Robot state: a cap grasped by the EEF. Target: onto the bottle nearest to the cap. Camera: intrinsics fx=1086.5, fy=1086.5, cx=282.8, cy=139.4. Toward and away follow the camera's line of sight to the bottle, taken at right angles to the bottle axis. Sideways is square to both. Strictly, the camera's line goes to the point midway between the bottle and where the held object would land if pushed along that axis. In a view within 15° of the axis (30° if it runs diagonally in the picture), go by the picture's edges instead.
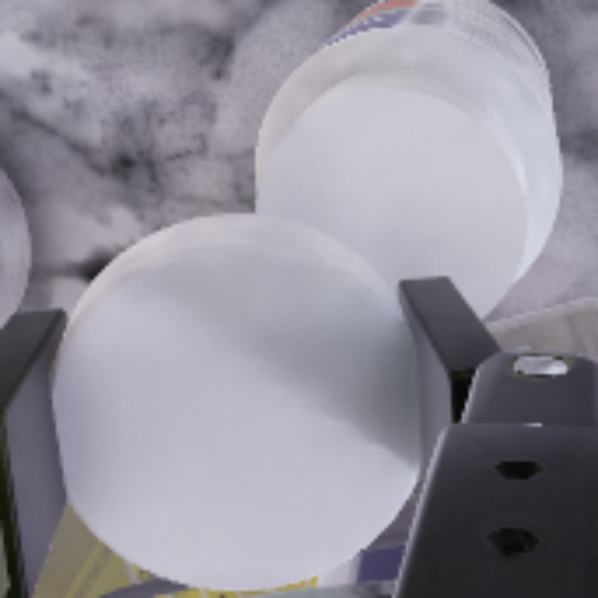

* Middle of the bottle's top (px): (388, 223)
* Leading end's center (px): (239, 384)
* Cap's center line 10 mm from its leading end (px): (238, 423)
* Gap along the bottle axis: 29.4 mm
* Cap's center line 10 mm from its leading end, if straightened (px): (219, 421)
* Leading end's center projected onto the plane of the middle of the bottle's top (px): (284, 299)
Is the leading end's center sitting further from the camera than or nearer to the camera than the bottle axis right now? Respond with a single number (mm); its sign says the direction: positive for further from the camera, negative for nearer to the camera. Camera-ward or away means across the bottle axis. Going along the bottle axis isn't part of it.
18.5
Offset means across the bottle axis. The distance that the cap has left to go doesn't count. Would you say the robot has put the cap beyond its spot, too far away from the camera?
Yes
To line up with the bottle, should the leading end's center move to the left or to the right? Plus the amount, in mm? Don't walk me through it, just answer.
Right, 9.4 mm
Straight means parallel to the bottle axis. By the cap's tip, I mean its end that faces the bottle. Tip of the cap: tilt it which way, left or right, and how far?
12° to the right
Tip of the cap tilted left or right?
Left
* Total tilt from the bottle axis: 13 degrees
